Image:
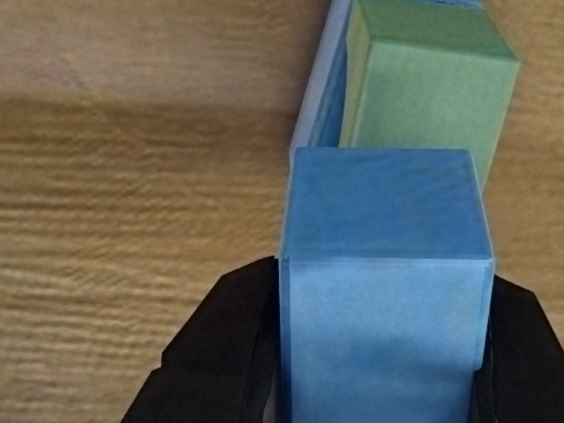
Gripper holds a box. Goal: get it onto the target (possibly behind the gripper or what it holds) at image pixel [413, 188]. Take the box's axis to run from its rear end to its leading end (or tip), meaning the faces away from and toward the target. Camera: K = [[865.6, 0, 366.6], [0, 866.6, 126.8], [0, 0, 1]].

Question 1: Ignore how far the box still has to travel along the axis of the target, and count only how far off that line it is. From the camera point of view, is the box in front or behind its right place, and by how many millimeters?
Behind, 2 mm
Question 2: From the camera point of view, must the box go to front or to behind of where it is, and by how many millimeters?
To front, 2 mm
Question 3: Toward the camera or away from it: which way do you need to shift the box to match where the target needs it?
Toward
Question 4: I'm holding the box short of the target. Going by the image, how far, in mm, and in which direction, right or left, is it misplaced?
11 mm, left
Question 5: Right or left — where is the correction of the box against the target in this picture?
Right
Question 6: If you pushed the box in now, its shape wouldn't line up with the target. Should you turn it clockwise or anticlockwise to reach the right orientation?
Turn it clockwise.
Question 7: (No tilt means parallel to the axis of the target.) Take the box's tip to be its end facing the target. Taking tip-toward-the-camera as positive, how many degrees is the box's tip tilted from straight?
2 degrees
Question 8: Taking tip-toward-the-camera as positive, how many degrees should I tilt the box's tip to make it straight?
-2 degrees
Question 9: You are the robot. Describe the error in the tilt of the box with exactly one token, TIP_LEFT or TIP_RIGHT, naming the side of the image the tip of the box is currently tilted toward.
TIP_RIGHT
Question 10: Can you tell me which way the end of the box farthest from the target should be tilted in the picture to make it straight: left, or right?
Right
